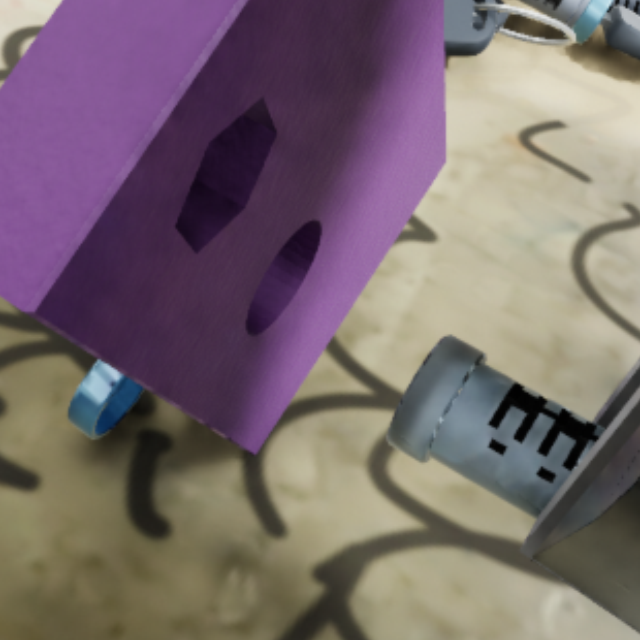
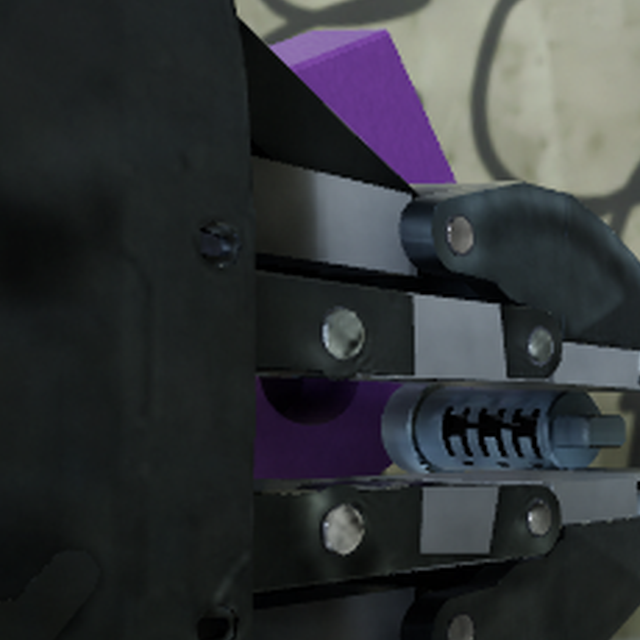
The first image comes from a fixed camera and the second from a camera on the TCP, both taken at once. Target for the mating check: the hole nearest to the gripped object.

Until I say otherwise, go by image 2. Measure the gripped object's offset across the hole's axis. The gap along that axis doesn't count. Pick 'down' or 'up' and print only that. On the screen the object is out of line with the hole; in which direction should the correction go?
up
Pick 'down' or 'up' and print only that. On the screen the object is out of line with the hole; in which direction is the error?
down
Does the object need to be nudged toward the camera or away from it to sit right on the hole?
Away from it
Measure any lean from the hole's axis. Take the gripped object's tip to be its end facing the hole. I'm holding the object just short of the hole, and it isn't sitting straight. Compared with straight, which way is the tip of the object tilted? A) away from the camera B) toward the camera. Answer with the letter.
A
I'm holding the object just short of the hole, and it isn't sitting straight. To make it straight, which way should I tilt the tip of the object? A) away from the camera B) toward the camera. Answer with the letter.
B
